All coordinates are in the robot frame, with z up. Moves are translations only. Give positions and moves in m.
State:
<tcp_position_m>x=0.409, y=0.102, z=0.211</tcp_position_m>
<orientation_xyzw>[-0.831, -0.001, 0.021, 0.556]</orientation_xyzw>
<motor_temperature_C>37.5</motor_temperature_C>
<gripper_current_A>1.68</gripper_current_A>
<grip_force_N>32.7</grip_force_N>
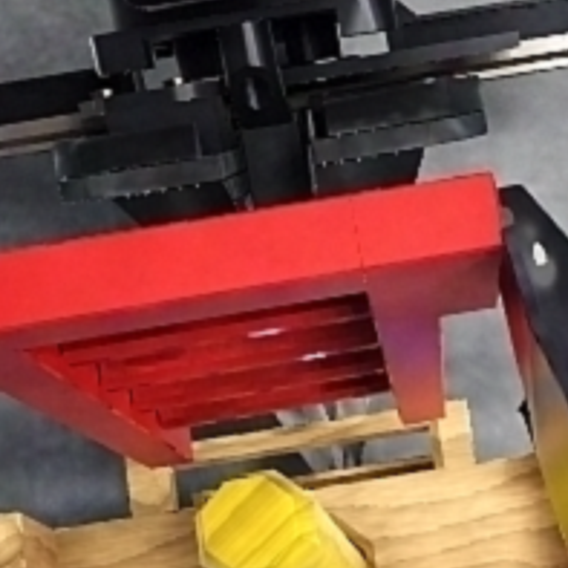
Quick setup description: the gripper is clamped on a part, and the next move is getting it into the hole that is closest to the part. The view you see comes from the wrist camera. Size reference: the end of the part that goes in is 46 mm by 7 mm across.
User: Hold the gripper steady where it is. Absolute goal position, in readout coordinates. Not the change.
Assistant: x=0.409, y=0.102, z=0.211
